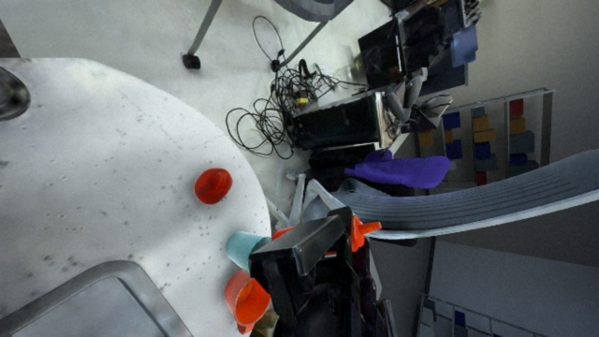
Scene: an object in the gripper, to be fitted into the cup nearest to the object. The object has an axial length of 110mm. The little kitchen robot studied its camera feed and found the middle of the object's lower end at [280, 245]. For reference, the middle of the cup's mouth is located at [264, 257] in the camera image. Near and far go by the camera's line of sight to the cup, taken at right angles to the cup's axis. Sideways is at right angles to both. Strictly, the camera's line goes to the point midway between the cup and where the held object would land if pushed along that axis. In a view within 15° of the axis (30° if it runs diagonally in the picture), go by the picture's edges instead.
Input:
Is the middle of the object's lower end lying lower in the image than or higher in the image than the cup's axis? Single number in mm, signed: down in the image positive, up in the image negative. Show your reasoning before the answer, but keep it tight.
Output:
Leading end at [280, 245], cup at [264, 257]
Gap along the axis ≈ 24.4 mm
Pushed straight in, it lands at [267, 241]
Its miss has a component of 16.4 px up in the image
Scale that way ≈ 0.91 px/mm
Offset = 16.4 / 0.91 = 18.0 mm
=> -18.0
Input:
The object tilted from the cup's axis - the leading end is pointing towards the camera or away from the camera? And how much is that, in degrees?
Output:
Towards, 2°
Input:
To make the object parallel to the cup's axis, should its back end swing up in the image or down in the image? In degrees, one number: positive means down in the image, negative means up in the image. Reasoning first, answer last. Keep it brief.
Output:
Leading end at [280, 245]
50 mm back along its center line: [318, 241]
If it were straight, that would be at [315, 258]
The difference has a component of 16.9 px up in the image
At about 1.1 px/mm, that's 16.9 / 1.1 = 15.4 mm
Its back end leans asin(15.4 / 50) = 18° that way, so its leading end points down in the image
=> 18
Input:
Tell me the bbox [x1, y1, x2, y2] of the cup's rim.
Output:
[247, 237, 279, 278]
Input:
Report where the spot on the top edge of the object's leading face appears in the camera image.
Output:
[282, 230]
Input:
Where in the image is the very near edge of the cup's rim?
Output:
[250, 252]
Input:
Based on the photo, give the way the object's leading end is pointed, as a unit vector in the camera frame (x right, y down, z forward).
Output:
[-0.82, 0.30, 0.49]
